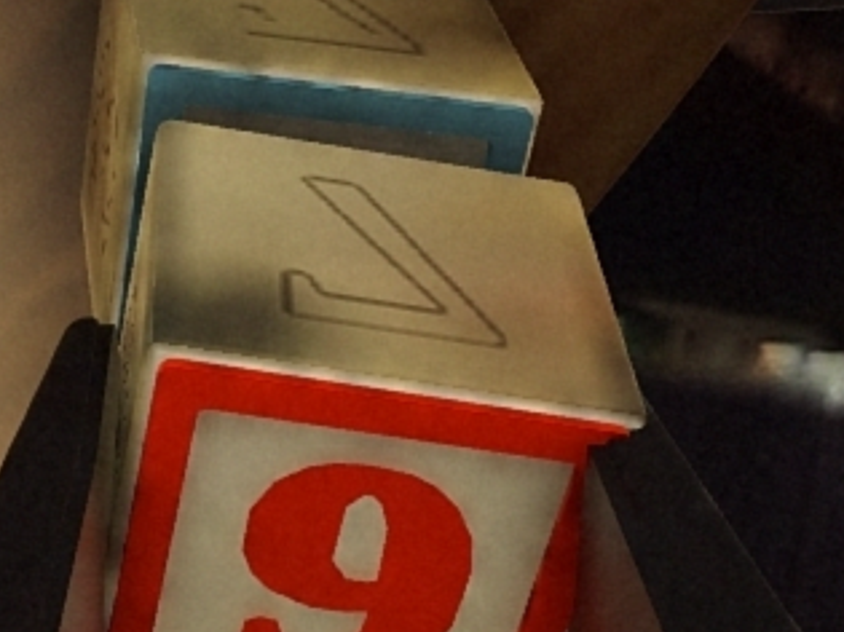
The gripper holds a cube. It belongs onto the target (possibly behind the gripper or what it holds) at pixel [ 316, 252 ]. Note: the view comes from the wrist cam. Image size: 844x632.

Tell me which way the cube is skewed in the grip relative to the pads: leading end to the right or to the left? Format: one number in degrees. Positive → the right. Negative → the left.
0
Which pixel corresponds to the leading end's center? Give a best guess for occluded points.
(328, 322)
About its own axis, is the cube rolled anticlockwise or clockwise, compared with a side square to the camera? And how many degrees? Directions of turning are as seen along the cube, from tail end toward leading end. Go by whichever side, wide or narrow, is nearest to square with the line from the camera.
Clockwise, 14°
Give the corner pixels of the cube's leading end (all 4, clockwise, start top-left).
(158, 111), (580, 176), (476, 506), (99, 453)
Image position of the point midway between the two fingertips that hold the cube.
(312, 343)
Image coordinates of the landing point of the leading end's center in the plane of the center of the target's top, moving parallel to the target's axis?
(319, 280)
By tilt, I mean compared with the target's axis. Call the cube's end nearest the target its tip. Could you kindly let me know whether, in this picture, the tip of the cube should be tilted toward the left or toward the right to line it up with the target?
The tip should be tilted toward the left.
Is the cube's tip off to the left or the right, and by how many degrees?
The right, 5°
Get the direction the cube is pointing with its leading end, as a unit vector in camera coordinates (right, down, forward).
[0.02, -0.57, 0.82]
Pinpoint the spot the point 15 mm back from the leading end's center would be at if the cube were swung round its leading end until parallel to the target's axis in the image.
(354, 448)
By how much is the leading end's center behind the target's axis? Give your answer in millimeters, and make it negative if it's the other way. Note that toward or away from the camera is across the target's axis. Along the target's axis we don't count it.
+3
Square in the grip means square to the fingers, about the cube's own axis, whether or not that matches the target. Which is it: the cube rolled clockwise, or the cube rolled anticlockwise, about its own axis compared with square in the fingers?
Clockwise
